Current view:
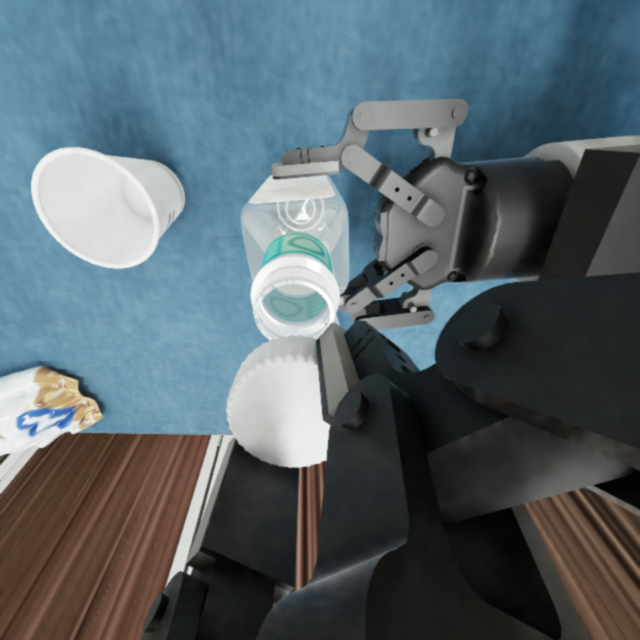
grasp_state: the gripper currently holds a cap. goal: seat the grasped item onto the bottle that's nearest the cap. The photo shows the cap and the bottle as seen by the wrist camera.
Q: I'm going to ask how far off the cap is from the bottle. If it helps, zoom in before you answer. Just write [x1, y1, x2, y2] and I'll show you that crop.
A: [150, 220, 440, 510]
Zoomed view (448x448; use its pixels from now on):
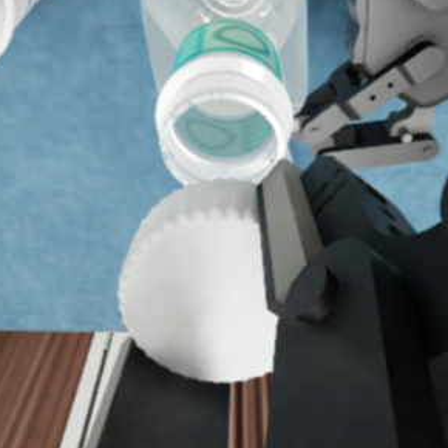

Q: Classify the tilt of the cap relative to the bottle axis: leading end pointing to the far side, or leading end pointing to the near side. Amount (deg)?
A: Far side, 13°

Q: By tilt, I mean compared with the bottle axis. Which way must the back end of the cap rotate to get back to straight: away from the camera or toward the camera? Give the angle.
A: Away from the camera, 13°

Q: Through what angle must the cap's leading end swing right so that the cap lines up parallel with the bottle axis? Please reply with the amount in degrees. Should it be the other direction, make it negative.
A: -1

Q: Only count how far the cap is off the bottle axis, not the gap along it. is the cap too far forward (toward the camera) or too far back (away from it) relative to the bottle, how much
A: too far back, 7.8 mm

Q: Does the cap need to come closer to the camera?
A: Yes.
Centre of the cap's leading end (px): [225, 261]
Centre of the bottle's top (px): [223, 149]
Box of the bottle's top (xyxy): [161, 92, 284, 197]
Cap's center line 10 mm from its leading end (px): [223, 291]
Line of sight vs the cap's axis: 32°
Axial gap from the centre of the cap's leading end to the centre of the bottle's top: 30.0 mm
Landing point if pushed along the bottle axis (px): [229, 175]
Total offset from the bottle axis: 8.0 mm
